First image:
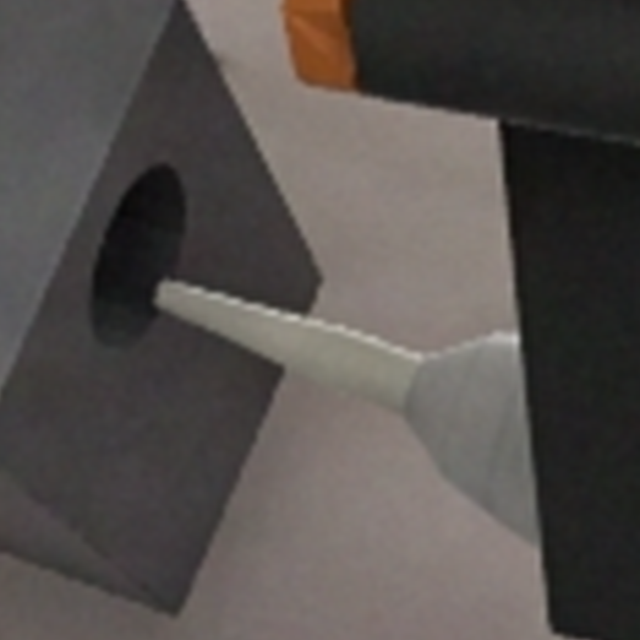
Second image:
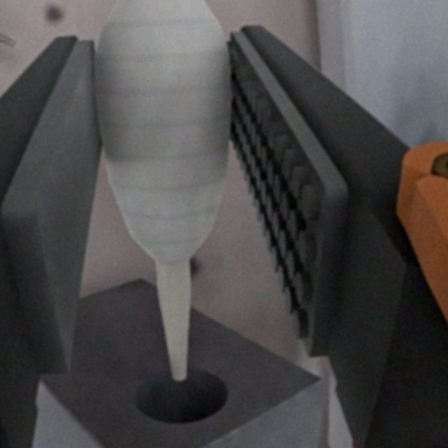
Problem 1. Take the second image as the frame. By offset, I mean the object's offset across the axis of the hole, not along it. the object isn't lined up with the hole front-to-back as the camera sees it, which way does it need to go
forward, toward the camera
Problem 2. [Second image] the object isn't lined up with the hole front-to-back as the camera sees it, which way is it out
back, away from the camera
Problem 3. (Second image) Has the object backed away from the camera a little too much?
Yes
